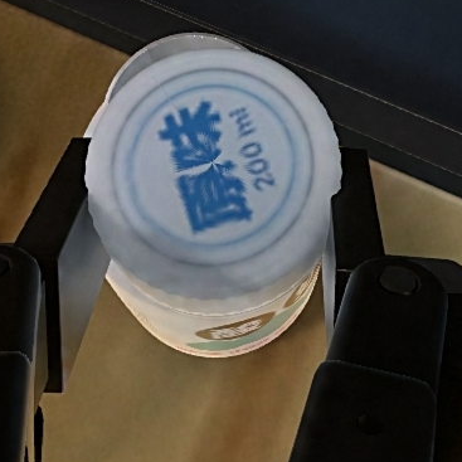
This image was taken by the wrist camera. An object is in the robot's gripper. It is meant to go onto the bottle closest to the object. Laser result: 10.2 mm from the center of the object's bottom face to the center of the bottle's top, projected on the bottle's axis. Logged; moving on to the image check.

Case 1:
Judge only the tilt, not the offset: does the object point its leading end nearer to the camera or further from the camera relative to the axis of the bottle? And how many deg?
0°
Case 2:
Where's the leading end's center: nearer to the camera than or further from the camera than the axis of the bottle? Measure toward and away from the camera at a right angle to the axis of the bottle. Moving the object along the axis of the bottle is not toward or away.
Nearer
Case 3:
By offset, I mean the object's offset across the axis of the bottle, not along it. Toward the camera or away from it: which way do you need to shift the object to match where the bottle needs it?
Away
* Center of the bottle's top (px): [191, 113]
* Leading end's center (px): [218, 192]
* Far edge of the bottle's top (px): [176, 33]
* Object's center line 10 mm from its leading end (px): [215, 175]
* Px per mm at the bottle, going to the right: 5.4
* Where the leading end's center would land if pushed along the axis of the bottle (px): [221, 207]
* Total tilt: 0°
